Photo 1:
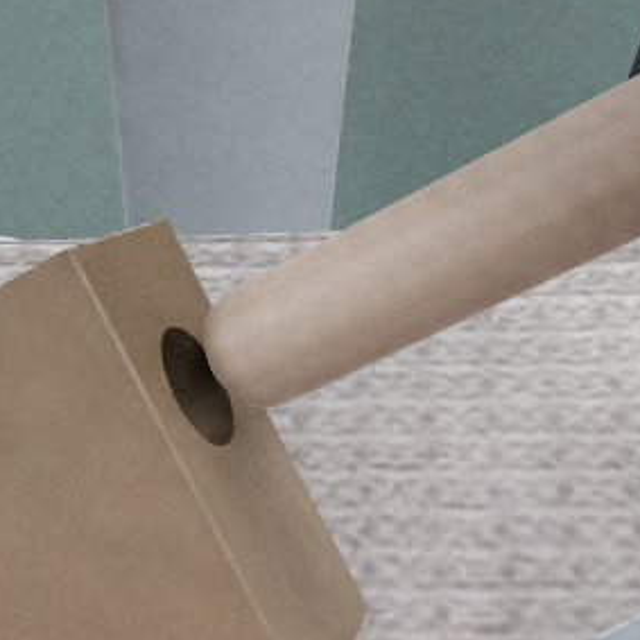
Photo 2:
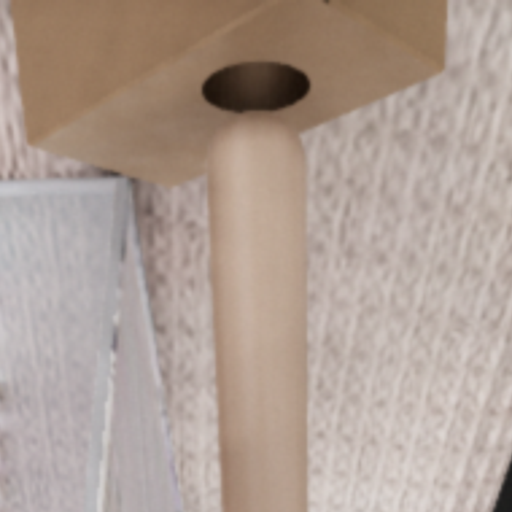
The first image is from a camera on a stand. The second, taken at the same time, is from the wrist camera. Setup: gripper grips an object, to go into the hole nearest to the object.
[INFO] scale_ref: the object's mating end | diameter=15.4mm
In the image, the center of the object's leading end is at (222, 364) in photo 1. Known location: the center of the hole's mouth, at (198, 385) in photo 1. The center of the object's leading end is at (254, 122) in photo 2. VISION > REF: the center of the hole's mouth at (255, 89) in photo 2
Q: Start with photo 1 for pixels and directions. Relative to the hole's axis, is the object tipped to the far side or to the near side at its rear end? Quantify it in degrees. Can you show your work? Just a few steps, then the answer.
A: If it were straight, the object would be seen about 69° from end-on
It's seen about 68° from end-on
Its rear end leans 69 - 68 = 1° to the near side, so its leading end points to the far side
Answer: Near side, 1°
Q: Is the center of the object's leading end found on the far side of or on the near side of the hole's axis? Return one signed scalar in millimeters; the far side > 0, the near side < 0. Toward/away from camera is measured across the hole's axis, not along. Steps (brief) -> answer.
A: Photo 1: leading end at (222, 364), hole at (198, 385)
Photo 2: leading end at (254, 122), hole at (255, 89)
Let g be the gap along the axis, d the offset away from photo 1's camera, and s the offset downward in photo 1
s ≈ -1.1 mm
In photo 1 it looks 3.7 mm out along the axis: 0.92 g + 0.39 d = 3.7
In photo 2 it looks -0.3 mm across the axis (right is positive): 0.62 d - 0.78 s = -0.3
Solving: g = 4.8 mm, d = -1.9 mm
Answer: -1.9
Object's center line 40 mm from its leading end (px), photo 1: (529, 211)
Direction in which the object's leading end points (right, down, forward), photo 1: [-0.81, 0.41, 0.43]
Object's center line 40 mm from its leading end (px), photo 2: (262, 412)
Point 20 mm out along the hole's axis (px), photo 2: (260, 243)
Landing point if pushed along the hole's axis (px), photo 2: (253, 82)
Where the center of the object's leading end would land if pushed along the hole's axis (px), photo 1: (189, 380)
